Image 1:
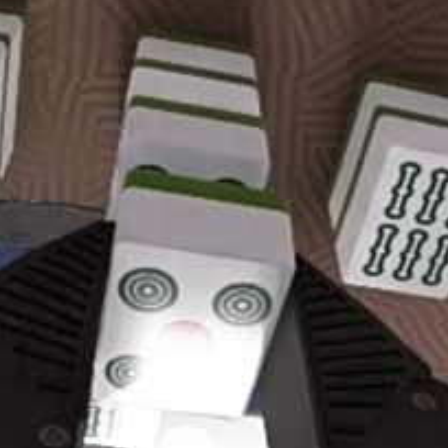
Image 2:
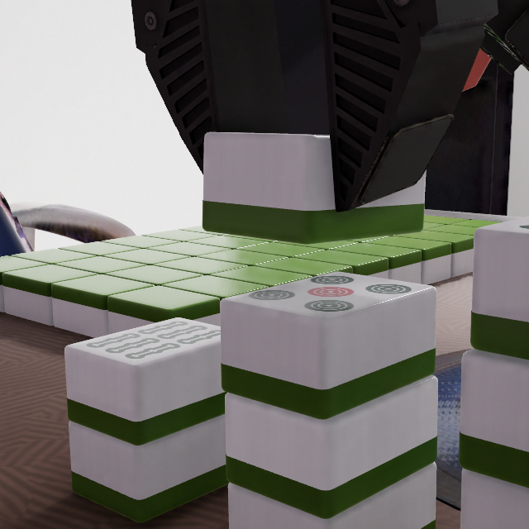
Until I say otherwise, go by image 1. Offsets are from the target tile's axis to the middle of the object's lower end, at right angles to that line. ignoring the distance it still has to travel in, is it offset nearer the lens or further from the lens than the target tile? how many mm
nearer the lens, 3 mm
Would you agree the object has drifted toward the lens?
Yes
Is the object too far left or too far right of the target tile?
right
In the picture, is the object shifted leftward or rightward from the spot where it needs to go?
It's shifted rightward.
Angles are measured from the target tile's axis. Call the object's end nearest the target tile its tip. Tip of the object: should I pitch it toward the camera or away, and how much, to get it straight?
Away, 3.5°
